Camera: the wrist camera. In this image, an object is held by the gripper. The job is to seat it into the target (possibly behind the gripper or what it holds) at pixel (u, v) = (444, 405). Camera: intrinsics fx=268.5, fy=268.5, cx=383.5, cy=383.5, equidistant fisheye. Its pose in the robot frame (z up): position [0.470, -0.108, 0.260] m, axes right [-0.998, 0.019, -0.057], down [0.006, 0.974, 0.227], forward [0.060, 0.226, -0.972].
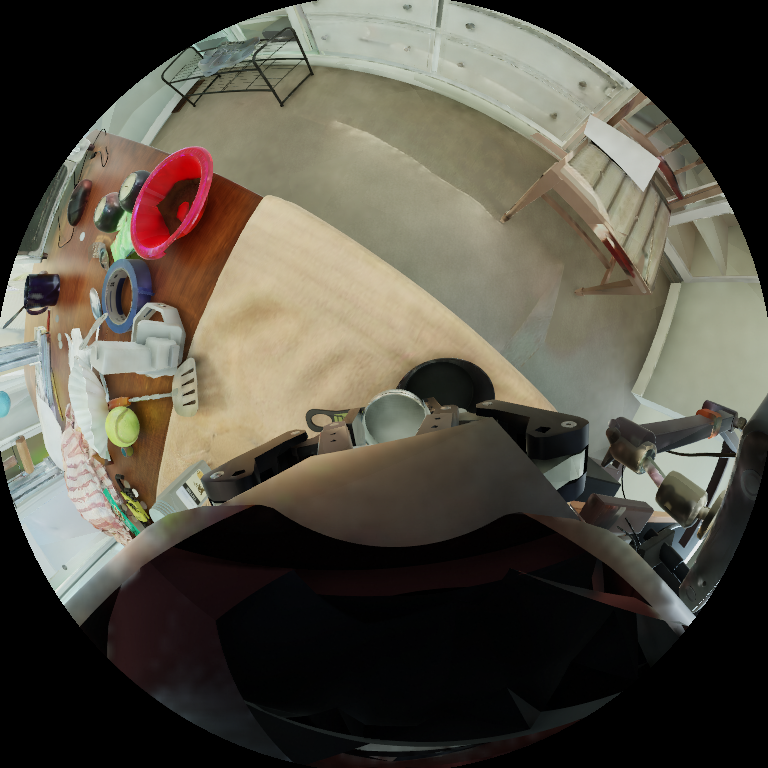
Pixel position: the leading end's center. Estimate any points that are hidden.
[396, 419]
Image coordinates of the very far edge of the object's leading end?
[404, 447]
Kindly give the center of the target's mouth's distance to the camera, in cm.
23.0 cm
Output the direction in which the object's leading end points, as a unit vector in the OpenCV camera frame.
[0.06, -0.25, 0.97]
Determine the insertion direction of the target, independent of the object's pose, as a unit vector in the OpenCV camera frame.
[0.06, -0.23, 0.97]
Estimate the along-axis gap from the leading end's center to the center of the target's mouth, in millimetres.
53
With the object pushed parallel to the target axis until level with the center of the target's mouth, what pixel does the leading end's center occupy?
[397, 397]
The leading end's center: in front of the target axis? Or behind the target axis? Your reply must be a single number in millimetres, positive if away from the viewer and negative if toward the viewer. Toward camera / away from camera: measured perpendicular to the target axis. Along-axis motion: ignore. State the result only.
-18
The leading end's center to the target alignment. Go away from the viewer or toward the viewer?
Away
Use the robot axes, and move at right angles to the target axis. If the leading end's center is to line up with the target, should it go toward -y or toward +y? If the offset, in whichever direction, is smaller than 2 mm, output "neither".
+y
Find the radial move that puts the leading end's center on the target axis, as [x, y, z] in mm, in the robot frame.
[-40.4, 7.9, 0.0]
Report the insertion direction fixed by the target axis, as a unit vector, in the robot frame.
[0.00, 0.00, -1.00]
